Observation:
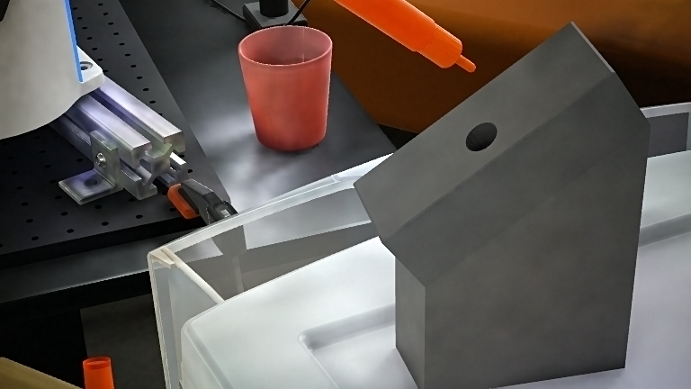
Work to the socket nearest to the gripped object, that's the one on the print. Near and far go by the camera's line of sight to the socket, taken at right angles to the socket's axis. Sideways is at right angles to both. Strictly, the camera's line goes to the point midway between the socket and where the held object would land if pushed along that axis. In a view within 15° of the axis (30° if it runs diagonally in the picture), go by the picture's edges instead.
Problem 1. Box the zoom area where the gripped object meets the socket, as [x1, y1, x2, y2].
[360, 0, 600, 240]
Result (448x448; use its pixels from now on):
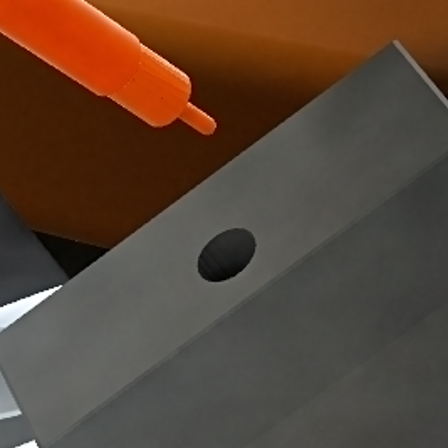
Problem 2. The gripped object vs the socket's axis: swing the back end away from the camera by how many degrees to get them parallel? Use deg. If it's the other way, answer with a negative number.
3
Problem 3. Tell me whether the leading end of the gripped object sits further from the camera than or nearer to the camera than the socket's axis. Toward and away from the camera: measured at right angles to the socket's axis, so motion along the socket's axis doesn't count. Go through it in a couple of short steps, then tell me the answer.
Leading end at (212, 129), socket at (226, 255)
Gap along the axis ≈ 17.8 mm
Pushed straight in, it lands at (273, 207)
Its miss has a component of 8.2 px further from the camera
Scale that way ≈ 4.7 px/mm
Offset = 8.2 / 4.7 = 1.7 mm
So: further
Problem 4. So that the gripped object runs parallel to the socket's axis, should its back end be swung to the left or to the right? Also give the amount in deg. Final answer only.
right, 14°
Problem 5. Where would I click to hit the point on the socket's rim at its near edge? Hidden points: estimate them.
(240, 272)
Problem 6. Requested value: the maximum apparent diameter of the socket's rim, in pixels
66 px
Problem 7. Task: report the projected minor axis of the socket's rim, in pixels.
43 px
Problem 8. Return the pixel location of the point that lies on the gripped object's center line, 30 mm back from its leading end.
(65, 30)
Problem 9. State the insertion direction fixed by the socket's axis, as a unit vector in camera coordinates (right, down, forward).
[0.54, 0.56, 0.63]
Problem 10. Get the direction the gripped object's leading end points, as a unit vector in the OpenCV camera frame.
[0.69, 0.37, 0.62]
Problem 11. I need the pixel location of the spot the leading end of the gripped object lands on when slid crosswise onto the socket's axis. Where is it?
(164, 178)
